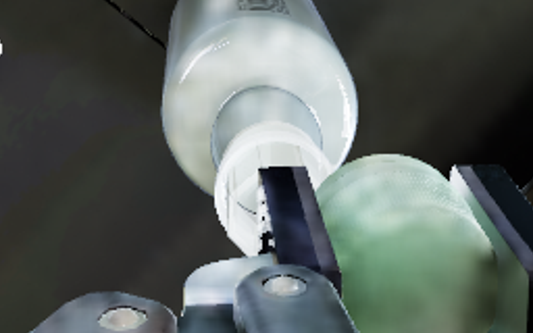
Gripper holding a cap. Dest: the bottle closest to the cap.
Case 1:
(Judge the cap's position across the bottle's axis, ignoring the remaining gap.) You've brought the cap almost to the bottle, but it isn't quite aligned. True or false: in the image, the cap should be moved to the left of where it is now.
True
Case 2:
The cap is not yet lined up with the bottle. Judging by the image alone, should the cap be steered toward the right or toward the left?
Toward the left
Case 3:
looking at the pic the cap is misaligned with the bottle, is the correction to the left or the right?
to the left
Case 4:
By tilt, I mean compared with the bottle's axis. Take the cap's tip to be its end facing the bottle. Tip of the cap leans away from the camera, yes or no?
No
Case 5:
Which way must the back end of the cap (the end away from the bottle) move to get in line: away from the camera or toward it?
Toward it
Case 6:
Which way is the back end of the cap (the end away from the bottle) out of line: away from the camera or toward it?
Away from the camera
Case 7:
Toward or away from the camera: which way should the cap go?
Away from the camera
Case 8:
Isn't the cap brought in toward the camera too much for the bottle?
Yes
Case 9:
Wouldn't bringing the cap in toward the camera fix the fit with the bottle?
No
